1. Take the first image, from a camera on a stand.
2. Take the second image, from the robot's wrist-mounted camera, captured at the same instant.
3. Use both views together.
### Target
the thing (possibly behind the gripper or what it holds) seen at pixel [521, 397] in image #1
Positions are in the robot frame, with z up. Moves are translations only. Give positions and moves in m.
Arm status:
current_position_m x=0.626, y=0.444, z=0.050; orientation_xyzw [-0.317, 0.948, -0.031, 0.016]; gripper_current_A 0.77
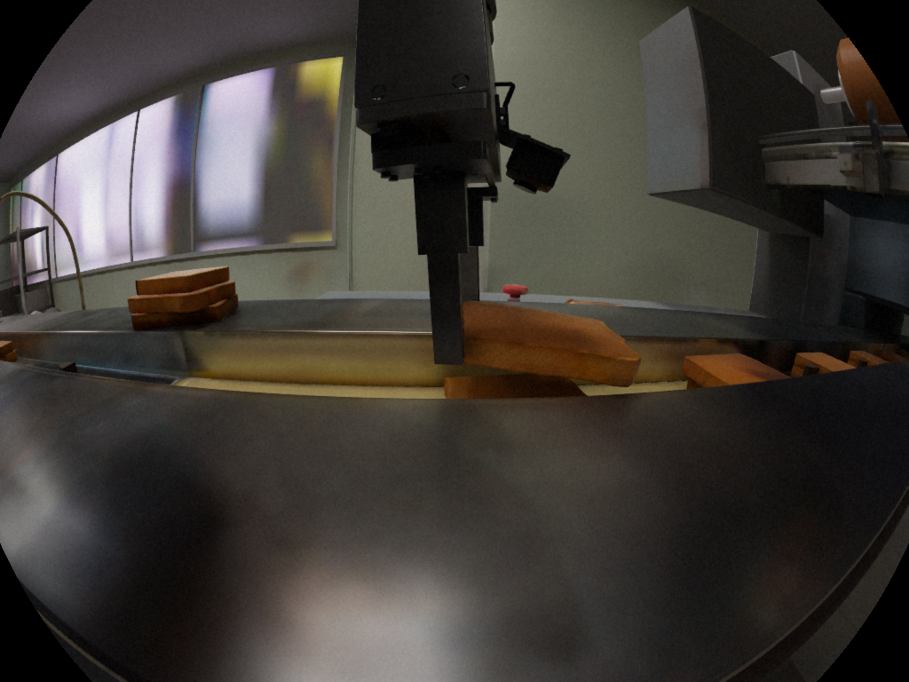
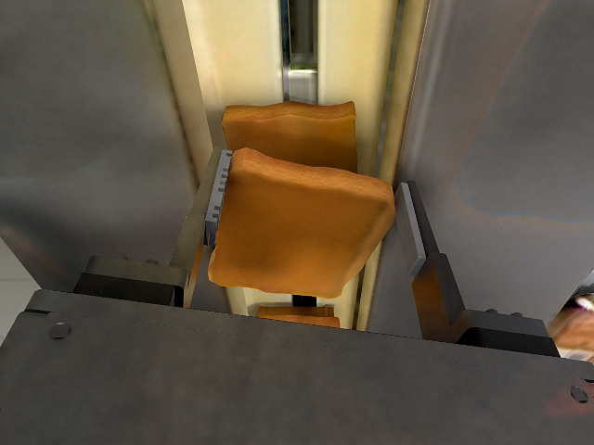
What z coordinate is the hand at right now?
0.050 m
